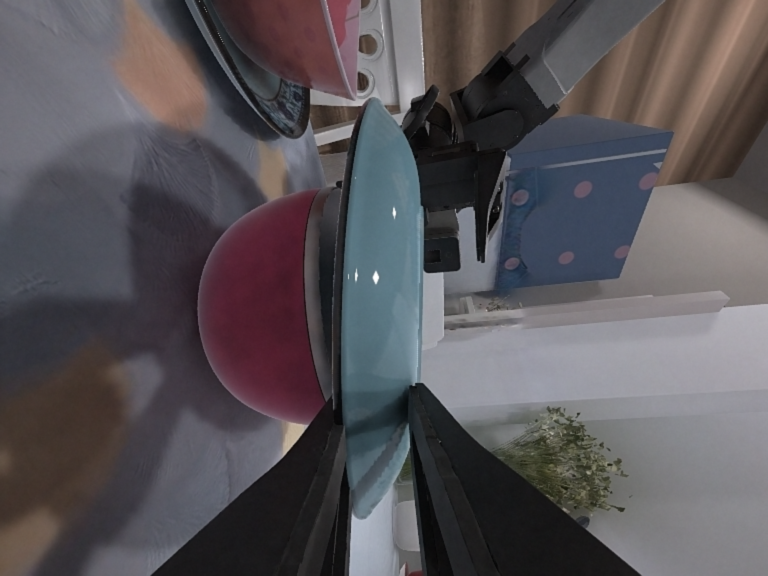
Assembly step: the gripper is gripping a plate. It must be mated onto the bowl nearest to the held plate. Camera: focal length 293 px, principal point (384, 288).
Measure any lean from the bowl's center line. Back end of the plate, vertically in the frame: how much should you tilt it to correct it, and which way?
7°, up
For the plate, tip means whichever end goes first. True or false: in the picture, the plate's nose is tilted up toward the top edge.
True
